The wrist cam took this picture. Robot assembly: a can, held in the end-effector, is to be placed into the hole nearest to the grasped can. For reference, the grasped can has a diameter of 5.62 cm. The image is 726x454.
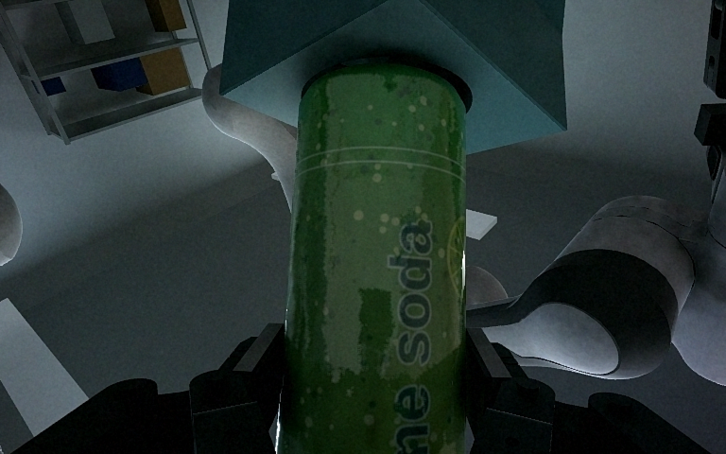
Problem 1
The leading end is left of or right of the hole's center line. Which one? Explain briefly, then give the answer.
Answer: Leading end at [382, 97], hole at [385, 105]
Gap along the axis ≈ 1.1 mm
Pushed straight in, it lands at [382, 94]
Its miss has a component of 3.8 px left
Scale that way ≈ 2.83 px/mm
Offset = 3.8 / 2.83 = 1.3 mm
So: left

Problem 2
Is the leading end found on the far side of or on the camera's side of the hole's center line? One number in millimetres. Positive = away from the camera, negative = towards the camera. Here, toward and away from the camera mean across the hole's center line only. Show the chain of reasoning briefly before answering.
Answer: Leading end at [382, 97], hole at [385, 105]
Gap along the axis ≈ 1.1 mm
Pushed straight in, it lands at [382, 94]
Its miss has a component of 10.2 px towards the camera
Scale that way ≈ 1.35 px/mm
Offset = 10.2 / 1.35 = 7.6 mm
So: -7.6

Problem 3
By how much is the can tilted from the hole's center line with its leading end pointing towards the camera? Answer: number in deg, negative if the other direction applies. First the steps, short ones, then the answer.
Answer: If it were straight, the can would be seen about 62° from end-on
It's seen about 64° from end-on
Its back end leans 64 - 62 = 2° away from the camera, so its leading end points towards the camera
So: +2

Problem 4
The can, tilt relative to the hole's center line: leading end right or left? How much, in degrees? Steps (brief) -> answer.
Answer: Leading end at [382, 97]
50 mm back along its center line: [377, 241]
If it were straight, that would be at [377, 240]
The difference has a component of 0.4 px left
At about 3.09 px/mm, that's 0.4 / 3.09 = 0.1 mm
Its back end leans asin(0.1 / 50) = 0° that way
So: 0°

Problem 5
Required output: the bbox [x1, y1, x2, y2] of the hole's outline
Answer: [301, 57, 472, 138]

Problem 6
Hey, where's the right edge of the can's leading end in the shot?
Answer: [454, 99]

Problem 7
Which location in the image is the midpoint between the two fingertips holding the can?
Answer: [373, 355]

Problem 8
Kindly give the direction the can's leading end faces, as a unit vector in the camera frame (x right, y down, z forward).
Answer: [0.04, -0.98, 0.18]

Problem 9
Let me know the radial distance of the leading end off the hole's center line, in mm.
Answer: 7.7 mm
